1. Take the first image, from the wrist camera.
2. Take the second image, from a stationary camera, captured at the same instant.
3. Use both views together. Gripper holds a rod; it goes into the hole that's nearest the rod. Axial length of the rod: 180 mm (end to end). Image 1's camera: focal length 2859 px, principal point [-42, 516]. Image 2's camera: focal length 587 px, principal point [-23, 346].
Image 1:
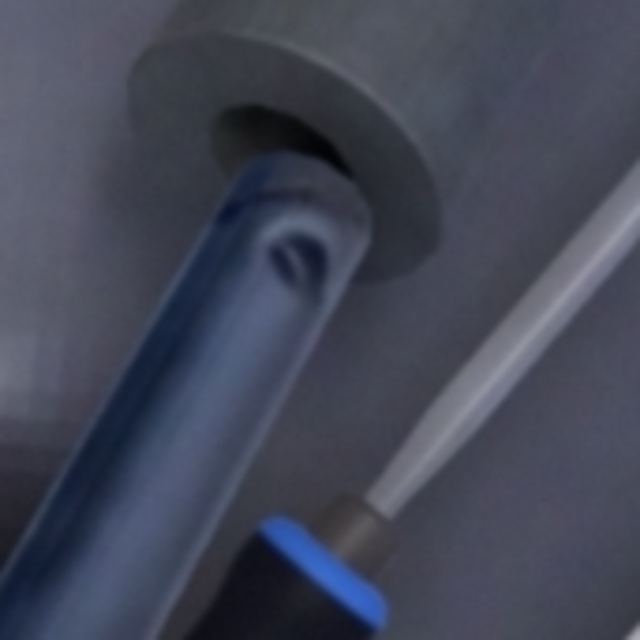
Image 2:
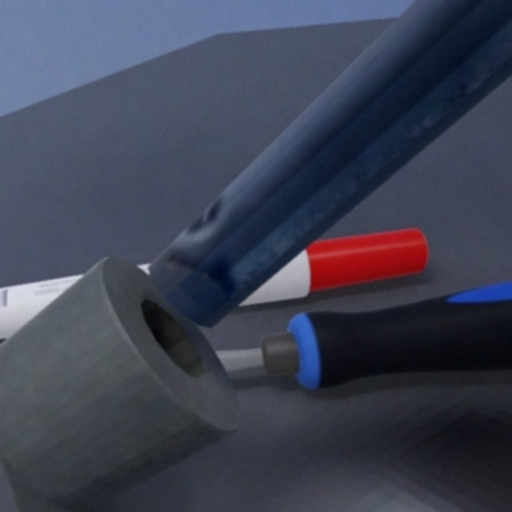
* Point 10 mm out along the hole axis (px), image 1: [234, 237]
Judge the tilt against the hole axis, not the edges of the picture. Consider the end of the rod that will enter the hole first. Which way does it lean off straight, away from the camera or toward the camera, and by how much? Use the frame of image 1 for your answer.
Away from the camera, 7°
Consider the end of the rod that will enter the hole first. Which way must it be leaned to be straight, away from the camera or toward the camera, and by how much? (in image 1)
Toward the camera, 7°
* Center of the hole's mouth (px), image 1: [280, 163]
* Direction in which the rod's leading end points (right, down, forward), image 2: [-0.55, 0.63, 0.55]
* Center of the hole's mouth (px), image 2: [173, 338]
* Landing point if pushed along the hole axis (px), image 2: [156, 313]
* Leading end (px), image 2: [181, 294]
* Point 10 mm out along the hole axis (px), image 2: [227, 301]
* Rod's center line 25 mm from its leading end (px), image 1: [199, 390]
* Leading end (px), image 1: [302, 207]
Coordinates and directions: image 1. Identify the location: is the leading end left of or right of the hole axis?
Right
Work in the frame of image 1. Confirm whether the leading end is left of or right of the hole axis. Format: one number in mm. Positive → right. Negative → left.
4
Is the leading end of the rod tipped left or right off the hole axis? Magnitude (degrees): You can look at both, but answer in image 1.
2° left
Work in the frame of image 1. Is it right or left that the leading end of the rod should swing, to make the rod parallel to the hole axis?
Right
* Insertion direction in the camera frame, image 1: [0.49, -0.76, 0.43]
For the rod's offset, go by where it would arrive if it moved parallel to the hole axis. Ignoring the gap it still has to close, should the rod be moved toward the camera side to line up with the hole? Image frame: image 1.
No
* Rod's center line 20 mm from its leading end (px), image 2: [286, 198]
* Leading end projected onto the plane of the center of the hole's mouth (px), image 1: [325, 170]
